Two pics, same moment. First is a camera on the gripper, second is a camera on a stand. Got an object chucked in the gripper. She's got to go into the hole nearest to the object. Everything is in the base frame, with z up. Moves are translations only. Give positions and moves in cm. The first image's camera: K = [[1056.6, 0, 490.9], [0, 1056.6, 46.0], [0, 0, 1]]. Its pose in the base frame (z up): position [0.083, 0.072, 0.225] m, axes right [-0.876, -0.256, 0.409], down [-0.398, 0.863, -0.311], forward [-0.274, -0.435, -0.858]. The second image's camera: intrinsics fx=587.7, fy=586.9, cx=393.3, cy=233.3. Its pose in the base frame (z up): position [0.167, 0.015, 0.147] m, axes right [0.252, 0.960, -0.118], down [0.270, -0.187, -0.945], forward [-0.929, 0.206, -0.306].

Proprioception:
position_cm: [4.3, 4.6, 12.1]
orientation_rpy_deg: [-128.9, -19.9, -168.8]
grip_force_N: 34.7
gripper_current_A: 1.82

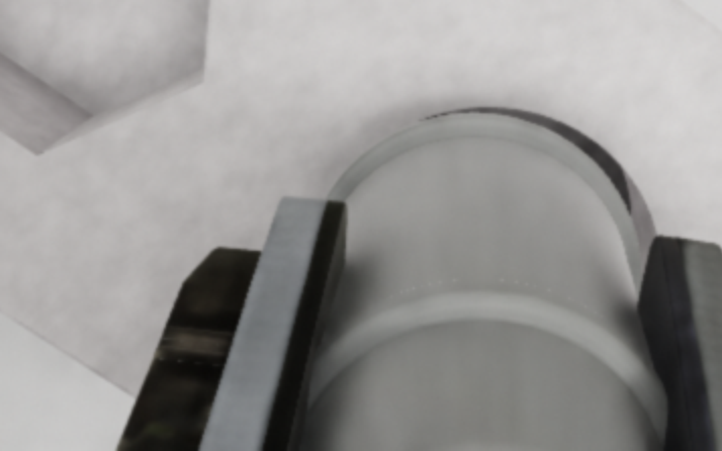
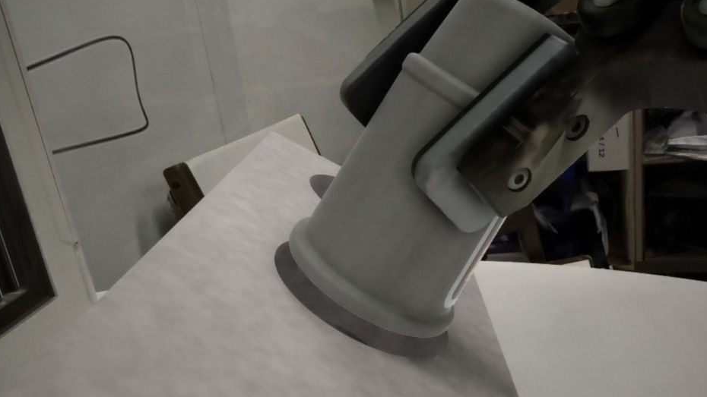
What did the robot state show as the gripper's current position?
[4.3, 4.6, 12.1]

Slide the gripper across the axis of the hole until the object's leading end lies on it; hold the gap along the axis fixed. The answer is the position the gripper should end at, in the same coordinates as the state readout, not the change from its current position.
[4.0, 4.8, 12.0]

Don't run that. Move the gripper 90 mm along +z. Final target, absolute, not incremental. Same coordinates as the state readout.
[4.3, 4.6, 21.1]
